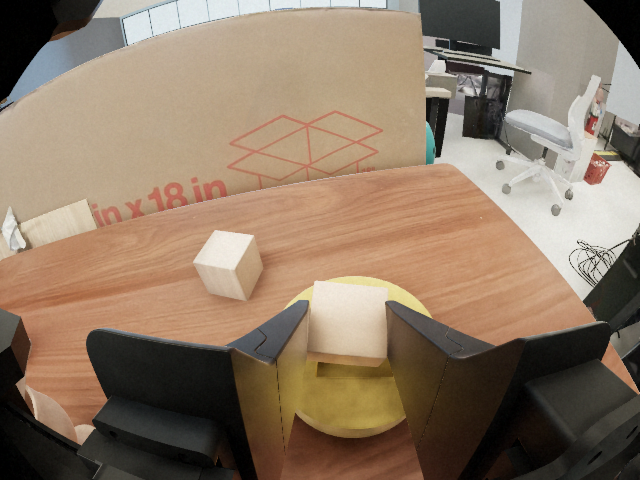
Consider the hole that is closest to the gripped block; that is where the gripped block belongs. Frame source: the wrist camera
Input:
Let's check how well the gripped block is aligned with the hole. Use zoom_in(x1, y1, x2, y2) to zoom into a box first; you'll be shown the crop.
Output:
zoom_in(230, 250, 450, 470)
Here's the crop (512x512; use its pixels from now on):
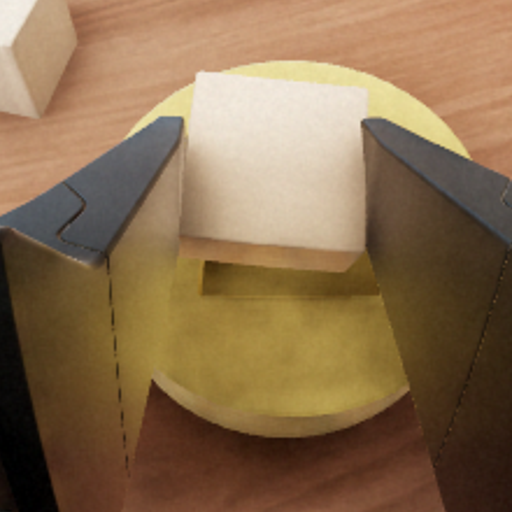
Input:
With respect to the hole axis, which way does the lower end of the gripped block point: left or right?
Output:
left
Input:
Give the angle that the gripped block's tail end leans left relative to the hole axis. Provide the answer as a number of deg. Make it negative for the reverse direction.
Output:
-5
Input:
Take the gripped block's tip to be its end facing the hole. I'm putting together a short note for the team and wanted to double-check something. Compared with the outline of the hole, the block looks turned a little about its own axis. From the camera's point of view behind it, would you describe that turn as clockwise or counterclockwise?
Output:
Clockwise
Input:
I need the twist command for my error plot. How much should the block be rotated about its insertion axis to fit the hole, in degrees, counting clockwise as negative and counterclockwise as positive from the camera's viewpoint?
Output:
4°
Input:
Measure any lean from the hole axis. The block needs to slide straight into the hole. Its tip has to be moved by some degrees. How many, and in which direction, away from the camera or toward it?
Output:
10 degrees, toward the camera.
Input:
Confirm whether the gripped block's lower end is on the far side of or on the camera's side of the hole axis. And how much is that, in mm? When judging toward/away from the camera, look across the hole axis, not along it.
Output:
0.2 mm to the far side
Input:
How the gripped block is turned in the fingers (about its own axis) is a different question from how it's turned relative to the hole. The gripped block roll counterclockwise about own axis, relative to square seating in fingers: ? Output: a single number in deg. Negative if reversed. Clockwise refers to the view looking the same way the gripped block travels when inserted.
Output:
-6
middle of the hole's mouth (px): [294, 214]
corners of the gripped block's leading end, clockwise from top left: [197, 108], [351, 124], [345, 273], [175, 257]
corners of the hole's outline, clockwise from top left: [208, 139], [377, 140], [391, 295], [196, 295]
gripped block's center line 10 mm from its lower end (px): [273, 170]
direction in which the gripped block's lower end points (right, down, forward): [-0.01, 0.59, 0.81]
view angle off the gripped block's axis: 19°
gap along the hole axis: 8.9 mm
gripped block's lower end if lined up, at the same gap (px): [297, 192]
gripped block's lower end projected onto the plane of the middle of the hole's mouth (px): [267, 212]
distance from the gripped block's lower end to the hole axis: 5.1 mm
